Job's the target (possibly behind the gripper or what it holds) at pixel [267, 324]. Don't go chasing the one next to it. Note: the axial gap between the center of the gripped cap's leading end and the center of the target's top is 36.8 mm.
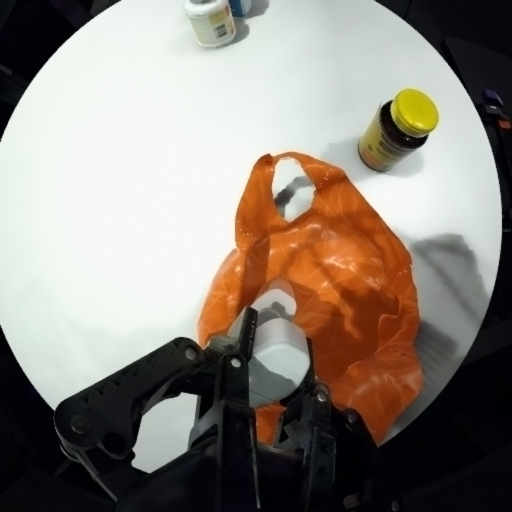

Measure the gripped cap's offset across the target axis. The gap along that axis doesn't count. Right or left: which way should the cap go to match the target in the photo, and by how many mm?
Left, 2.8 mm
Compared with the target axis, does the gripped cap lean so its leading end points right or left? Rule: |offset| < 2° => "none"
Left
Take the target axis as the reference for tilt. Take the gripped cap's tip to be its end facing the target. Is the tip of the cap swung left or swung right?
It's swung left.
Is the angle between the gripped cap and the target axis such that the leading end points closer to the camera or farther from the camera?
Closer
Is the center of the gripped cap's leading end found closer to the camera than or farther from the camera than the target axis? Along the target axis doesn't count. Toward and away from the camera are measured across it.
Farther
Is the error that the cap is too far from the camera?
Yes
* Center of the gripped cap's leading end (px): x=267, y=352
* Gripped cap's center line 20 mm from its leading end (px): x=267, y=379
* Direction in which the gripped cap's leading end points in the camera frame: [0.05, -0.32, 0.94]
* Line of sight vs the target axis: 15.9°
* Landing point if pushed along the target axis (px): x=270, y=332
